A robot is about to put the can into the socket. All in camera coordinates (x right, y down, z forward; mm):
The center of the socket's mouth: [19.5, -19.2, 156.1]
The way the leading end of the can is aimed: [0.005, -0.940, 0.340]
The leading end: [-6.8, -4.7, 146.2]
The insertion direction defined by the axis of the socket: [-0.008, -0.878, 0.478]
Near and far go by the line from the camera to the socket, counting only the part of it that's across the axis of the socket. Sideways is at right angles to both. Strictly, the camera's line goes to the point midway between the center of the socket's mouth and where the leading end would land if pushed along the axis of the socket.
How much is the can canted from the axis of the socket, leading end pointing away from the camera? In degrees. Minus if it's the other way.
-9
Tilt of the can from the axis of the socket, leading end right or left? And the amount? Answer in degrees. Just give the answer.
right, 1 degree
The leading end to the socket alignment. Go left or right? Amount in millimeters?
right, 26.3 mm
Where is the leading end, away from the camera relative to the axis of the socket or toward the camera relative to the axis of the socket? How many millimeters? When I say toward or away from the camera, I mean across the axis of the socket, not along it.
toward, 3.2 mm
